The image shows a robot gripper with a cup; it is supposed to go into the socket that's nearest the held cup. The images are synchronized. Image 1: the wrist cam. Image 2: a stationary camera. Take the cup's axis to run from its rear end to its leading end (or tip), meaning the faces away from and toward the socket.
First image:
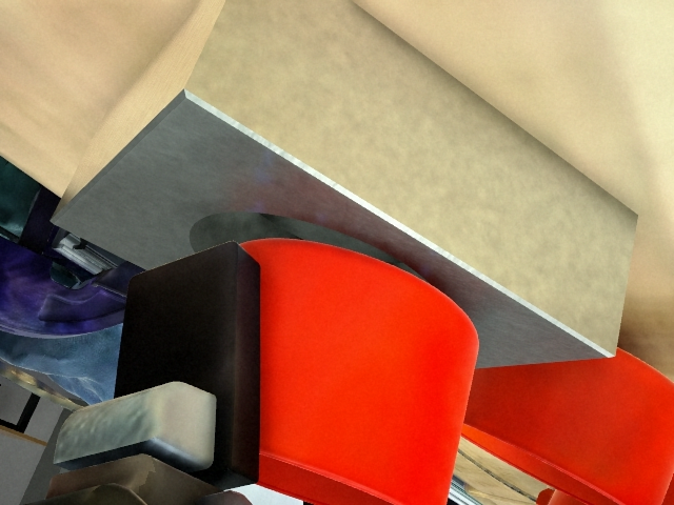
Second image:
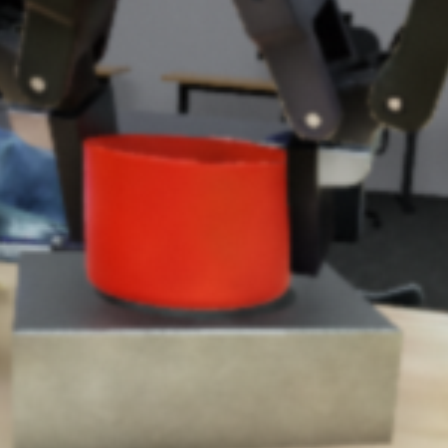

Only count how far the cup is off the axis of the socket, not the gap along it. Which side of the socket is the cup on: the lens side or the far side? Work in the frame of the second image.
the lens side
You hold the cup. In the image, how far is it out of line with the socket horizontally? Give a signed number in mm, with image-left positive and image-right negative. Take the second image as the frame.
+2.1 mm
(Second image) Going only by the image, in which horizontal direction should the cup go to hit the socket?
Rightward
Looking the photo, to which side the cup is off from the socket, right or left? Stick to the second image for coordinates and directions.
Left
